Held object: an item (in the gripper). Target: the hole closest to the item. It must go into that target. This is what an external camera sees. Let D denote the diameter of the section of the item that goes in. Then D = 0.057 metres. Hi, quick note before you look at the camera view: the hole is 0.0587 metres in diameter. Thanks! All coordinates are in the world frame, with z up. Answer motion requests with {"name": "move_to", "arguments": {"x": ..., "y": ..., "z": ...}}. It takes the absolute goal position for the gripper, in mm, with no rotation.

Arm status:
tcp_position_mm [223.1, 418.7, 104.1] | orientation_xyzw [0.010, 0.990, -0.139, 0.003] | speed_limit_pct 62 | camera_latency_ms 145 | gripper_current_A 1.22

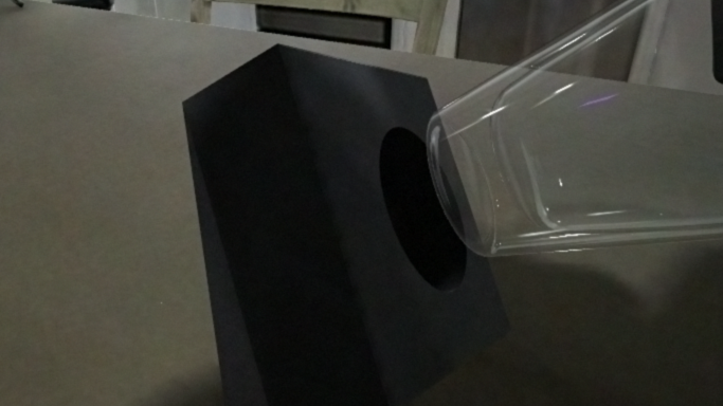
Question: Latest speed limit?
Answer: 62%

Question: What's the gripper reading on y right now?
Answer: 418.7
